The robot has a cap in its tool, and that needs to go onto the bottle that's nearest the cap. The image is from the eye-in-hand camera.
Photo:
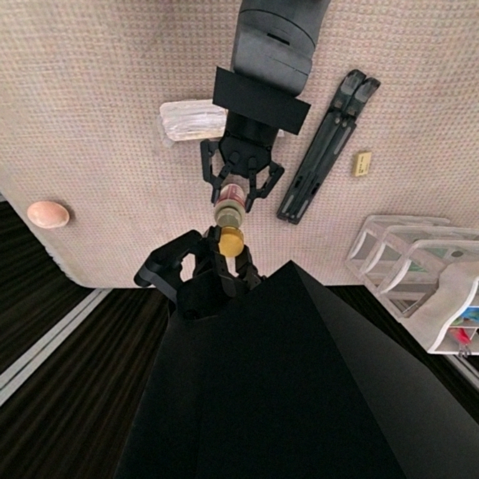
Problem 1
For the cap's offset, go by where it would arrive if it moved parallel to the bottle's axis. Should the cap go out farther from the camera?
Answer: No
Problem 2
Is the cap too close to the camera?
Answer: No.
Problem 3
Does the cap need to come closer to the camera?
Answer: Yes.
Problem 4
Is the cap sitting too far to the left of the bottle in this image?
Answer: No
